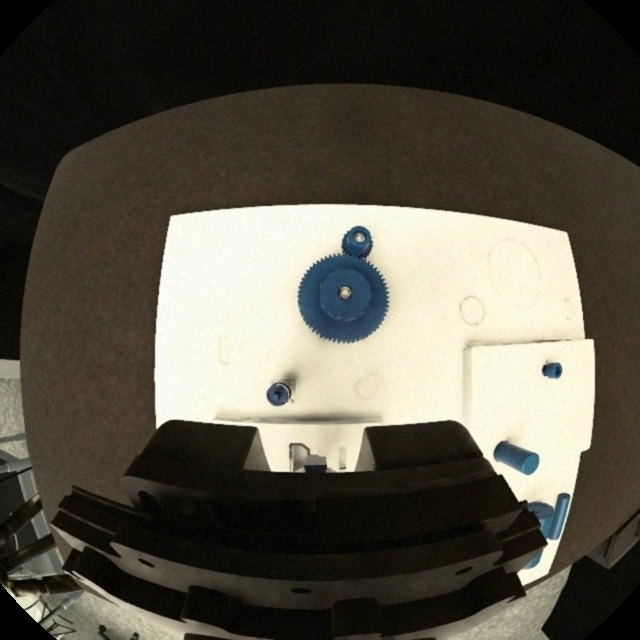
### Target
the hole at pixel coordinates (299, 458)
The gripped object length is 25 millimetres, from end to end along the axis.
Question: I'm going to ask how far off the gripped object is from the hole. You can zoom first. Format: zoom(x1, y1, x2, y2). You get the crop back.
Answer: zoom(270, 410, 370, 510)
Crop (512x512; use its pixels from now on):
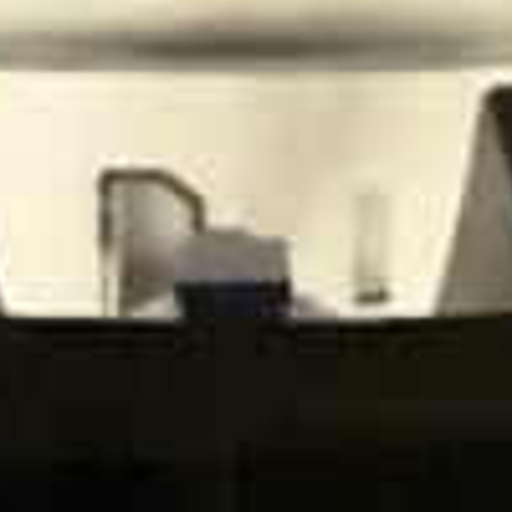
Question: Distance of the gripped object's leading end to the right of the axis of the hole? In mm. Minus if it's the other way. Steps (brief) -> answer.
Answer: Leading end at (236, 293), hole at (152, 247)
Gap along the axis ≈ 17.6 mm
Pushed straight in, it lands at (238, 246)
Its miss has a component of 85.4 px to the right
Scale that way ≈ 7.71 px/mm
Offset = 85.4 / 7.71 = 11.1 mm
Final answer: 11.1
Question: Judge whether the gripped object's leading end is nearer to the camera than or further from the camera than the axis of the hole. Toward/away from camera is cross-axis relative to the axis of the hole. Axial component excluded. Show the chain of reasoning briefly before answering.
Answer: Leading end at (236, 293), hole at (152, 247)
Gap along the axis ≈ 17.6 mm
Pushed straight in, it lands at (238, 246)
Its miss has a component of 12.6 px nearer to the camera
Scale that way ≈ 6.98 px/mm
Offset = 12.6 / 6.98 = 1.8 mm
Final answer: Nearer
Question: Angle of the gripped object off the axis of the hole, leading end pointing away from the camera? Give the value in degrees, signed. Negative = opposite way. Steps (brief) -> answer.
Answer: If it were straight, the gripped object would be seen about 21° from end-on
It's seen about 20° from end-on
Its rear end leans 21 - 20 = 1° nearer to the camera, so its leading end points further from the camera
Final answer: 1
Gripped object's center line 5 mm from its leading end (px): (236, 308)
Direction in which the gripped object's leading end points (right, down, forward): [-0.01, 0.17, 0.99]
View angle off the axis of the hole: 20 degrees
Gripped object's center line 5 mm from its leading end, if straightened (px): (235, 309)
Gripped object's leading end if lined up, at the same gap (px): (141, 295)
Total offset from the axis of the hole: 11.2 mm
